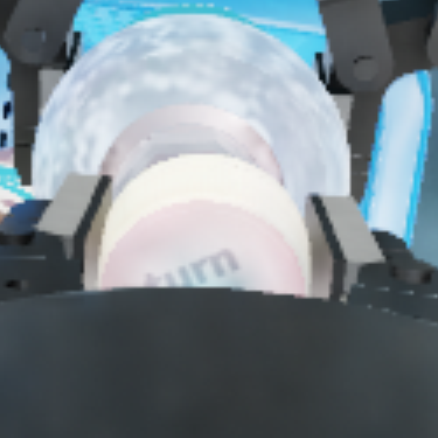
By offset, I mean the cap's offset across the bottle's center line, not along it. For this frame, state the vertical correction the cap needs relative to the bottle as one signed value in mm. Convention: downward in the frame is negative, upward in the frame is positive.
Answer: +4 mm
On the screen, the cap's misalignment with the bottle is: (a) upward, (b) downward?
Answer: (b) downward
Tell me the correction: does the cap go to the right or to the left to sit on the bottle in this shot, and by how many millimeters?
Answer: To the left, 2 millimeters
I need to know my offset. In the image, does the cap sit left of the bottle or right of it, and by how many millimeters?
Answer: Right of it, 2 mm
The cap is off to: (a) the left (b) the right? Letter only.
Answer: b
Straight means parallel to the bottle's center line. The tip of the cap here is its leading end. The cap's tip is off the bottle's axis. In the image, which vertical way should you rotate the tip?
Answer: Down
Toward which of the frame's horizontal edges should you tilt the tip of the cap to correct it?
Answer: Toward the bottom edge
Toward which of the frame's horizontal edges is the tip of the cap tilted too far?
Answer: Toward the top edge
